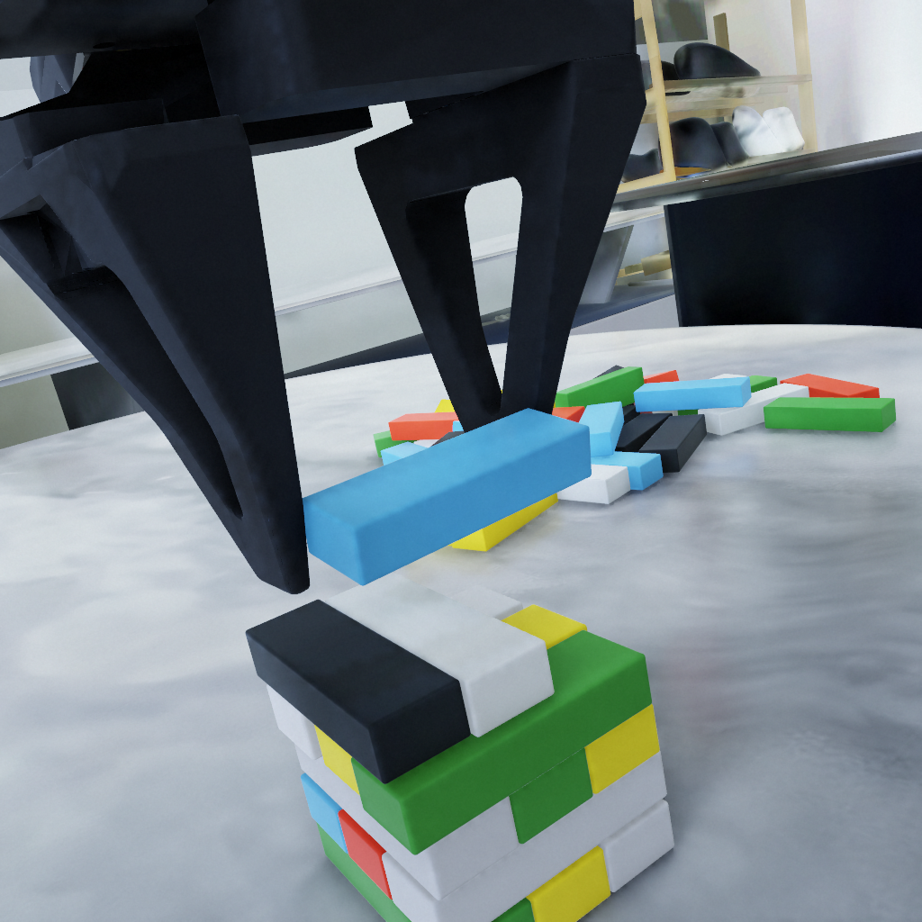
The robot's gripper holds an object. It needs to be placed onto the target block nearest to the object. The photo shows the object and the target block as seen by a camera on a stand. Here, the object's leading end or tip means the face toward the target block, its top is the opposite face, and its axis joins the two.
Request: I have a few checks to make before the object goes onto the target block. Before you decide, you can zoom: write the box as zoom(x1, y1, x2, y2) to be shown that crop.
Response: zoom(190, 350, 600, 760)
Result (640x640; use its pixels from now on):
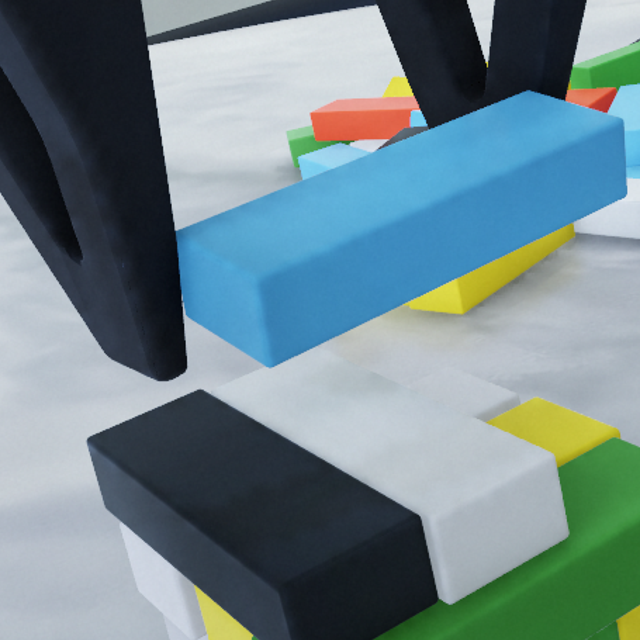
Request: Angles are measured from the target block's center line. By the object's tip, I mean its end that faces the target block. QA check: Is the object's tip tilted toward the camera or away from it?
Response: The tip is tilted 7.6° away from the camera.
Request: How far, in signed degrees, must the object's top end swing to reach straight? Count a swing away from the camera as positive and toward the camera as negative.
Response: +7.6°
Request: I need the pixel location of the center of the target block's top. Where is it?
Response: (517, 441)
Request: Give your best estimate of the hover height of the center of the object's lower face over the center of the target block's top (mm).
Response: 28.7
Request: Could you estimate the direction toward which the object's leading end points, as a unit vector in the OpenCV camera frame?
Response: [0.10, 0.91, 0.39]
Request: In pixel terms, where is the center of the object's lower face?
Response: (418, 254)
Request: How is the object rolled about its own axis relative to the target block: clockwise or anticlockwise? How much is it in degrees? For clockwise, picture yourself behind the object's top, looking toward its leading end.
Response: 2.8° anticlockwise
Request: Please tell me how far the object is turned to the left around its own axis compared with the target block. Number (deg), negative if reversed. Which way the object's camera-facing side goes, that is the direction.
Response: -2.8
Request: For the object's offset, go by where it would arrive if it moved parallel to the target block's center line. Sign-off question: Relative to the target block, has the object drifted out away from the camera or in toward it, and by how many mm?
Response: In toward the camera, 7.4 mm
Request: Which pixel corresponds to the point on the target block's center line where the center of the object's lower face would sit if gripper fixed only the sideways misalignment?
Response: (475, 222)
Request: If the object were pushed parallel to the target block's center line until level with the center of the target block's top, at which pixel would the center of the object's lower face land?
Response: (465, 482)
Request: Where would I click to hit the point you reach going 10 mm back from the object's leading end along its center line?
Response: (409, 172)
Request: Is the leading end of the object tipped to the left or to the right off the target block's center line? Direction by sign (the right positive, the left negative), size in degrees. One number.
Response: -4.8
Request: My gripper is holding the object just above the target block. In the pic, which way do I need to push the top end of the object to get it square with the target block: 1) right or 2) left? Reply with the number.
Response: 2
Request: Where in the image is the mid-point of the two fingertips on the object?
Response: (340, 278)
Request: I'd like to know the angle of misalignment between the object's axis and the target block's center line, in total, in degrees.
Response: 9.0
